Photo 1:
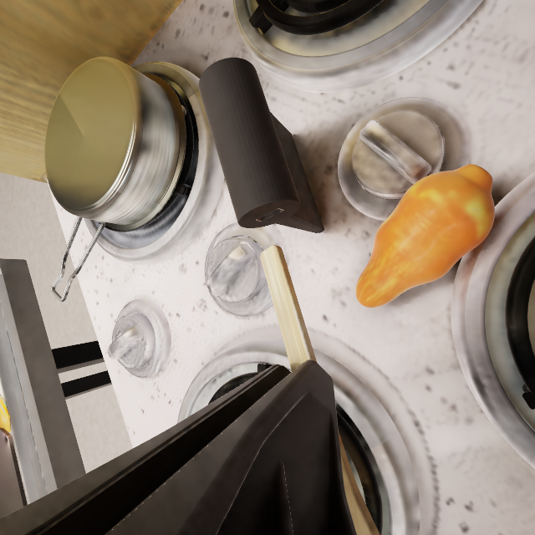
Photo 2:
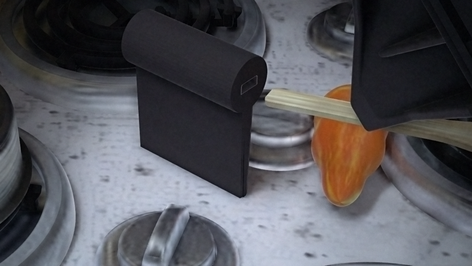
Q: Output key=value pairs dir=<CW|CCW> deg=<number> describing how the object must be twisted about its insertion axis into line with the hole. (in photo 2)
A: dir=CW deg=10
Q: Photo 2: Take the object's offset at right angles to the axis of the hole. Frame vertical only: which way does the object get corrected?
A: Toward the top
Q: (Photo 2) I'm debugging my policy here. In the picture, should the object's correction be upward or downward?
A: Upward
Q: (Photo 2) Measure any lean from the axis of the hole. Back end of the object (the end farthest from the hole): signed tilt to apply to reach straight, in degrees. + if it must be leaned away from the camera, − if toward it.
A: 3°
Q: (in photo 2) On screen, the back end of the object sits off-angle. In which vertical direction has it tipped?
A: Up
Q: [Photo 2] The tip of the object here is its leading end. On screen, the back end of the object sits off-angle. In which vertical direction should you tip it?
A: Down
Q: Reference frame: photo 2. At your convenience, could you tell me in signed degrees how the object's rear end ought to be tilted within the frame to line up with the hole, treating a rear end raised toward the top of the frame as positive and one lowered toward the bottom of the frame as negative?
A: -11°
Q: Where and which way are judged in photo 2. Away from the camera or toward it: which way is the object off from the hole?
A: toward
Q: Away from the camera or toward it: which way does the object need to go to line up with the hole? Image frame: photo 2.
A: away
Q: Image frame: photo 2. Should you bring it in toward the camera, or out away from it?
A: Out away from it
